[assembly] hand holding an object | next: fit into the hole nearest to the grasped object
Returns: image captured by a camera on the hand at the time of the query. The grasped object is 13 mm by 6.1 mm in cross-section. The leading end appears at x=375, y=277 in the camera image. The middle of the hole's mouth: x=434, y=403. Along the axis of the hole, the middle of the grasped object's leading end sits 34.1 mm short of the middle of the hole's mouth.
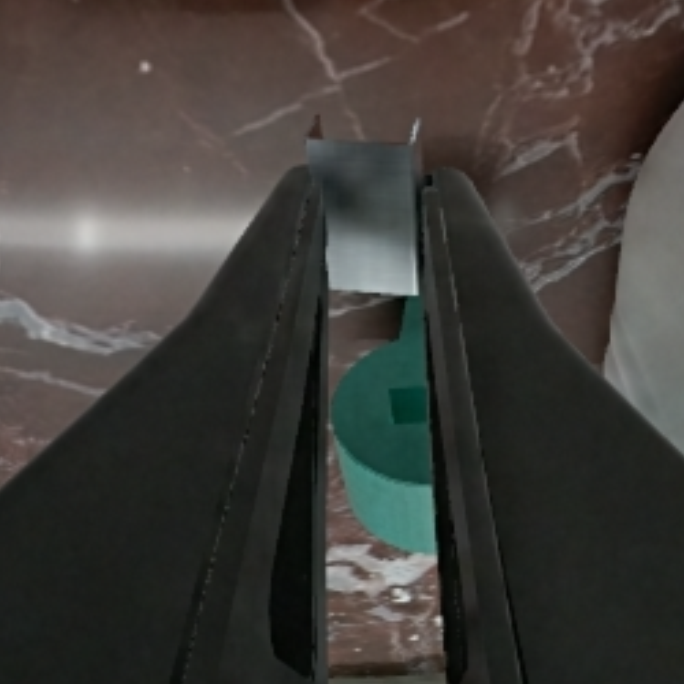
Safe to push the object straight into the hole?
No. Roll the object 10° counterclockwise, as seen from its rear end. Shift the object 7.0 mm right and 5.3 mm to the far side. Then slide it straight in.
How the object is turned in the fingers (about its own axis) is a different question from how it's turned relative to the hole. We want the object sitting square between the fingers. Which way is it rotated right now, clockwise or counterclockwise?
Right now it's rotated clockwise, by 10°.
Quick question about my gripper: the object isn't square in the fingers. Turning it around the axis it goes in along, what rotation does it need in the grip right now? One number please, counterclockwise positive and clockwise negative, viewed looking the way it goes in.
10°
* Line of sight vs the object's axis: 49°
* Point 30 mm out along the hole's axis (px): x=426, y=271
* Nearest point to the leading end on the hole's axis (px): x=424, y=249
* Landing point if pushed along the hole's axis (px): x=393, y=430
